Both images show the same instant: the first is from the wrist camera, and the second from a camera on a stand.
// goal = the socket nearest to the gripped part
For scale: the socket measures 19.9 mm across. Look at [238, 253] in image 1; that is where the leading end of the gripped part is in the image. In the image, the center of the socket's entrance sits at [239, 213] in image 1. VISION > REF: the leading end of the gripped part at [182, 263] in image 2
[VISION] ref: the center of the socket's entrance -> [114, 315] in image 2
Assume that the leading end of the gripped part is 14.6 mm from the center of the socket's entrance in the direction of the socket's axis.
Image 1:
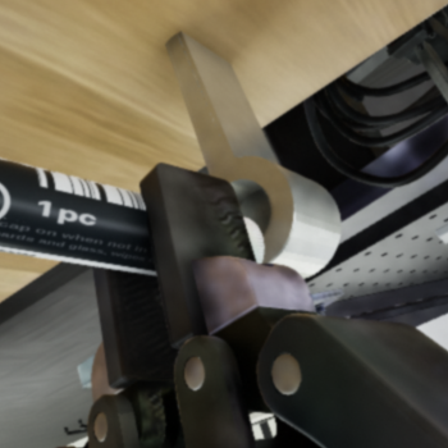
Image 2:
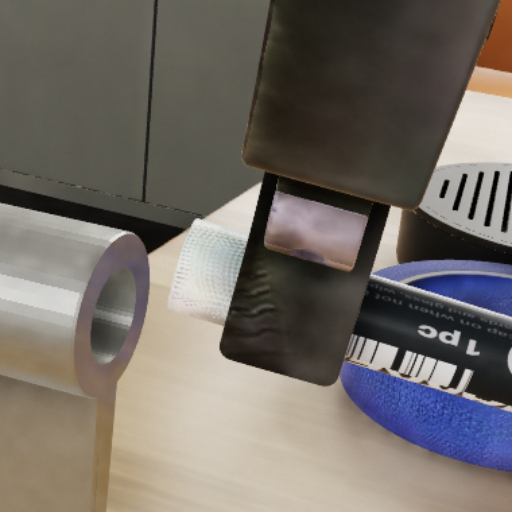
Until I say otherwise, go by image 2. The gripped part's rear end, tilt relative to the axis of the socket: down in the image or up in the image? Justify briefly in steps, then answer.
Leading end at [182, 263]
50 mm back along its center line: [434, 340]
If it were straight, that would be at [439, 322]
The difference has a component of 17.9 px down in the image
At about 5.45 px/mm, that's 17.9 / 5.45 = 3.3 mm
Its rear end leans asin(3.3 / 50) = 4° that way, so its leading end points up in the image
Final answer: down
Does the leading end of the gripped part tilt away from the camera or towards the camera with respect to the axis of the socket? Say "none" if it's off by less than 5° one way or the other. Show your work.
If it were straight, the gripped part would be seen about 70° from end-on
It's seen about 85° from end-on
Its rear end leans 85 - 70 = 15° away from the camera, so its leading end points towards the camera
Final answer: towards
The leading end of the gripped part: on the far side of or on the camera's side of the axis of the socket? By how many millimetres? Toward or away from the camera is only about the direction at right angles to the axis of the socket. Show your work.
Image 2: leading end at [182, 263], socket at [114, 315]
Image 1: leading end at [238, 253], socket at [239, 213]
Let g be the gap along the axis, d the offset away from image 2's camera, and s the offset downward in image 2
s ≈ -12.9 mm
In image 2 it looks 10.0 mm out along the axis: 0.92 g + 0.39 d + 0.01 s = 10.0
In image 1 it looks -2.4 mm out along the axis: 0.54 g + 0.8 d + 0.26 s = -2.4
Solving: g = 14.7 mm, d = -8.7 mm
Final answer: 8.7 mm to the camera's side
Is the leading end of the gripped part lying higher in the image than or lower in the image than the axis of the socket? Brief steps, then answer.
Leading end at [182, 263], socket at [114, 315]
Gap along the axis ≈ 14.6 mm
Pushed straight in, it lands at [112, 247]
Its miss has a component of 65.7 px up in the image
Scale that way ≈ 5.1 px/mm
Offset = 65.7 / 5.1 = 12.9 mm
Final answer: higher
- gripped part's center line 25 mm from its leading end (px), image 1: [157, 236]
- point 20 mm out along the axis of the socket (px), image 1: [199, 202]
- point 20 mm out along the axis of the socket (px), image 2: [206, 338]
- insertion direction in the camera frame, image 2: [-0.94, -0.21, 0.27]
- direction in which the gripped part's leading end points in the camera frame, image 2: [-0.96, -0.29, 0.02]
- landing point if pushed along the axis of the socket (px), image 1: [266, 258]
